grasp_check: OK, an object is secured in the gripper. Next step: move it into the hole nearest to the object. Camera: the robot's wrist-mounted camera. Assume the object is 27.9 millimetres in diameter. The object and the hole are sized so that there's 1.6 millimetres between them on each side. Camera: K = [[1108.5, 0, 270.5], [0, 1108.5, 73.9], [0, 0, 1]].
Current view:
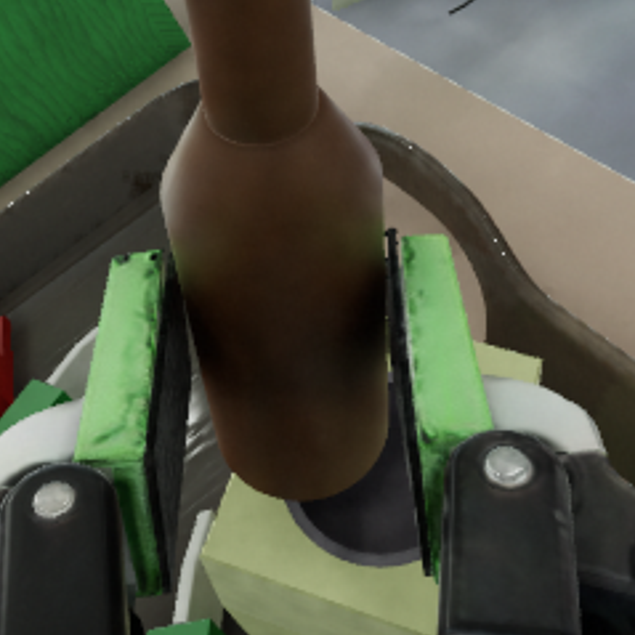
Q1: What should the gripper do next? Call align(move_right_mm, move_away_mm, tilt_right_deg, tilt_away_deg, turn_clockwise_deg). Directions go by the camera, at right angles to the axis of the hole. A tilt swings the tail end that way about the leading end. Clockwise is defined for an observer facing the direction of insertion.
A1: align(11.5, 0.5, -2, -5, 0)
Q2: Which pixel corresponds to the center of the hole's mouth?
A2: [378, 463]
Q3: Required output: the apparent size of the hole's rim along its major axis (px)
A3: 178
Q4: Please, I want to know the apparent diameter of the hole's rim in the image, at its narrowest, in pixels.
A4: 172
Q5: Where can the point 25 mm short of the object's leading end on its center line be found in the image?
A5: [290, 330]
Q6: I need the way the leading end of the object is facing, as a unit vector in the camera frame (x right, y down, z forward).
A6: [0.08, 0.73, 0.68]
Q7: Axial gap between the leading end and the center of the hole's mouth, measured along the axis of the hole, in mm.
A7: 24 mm
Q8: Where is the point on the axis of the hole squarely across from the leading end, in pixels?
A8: [371, 404]
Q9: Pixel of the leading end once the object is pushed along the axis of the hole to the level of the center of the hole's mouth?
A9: [314, 475]
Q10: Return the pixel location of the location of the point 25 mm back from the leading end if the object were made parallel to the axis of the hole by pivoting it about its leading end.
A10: [284, 342]
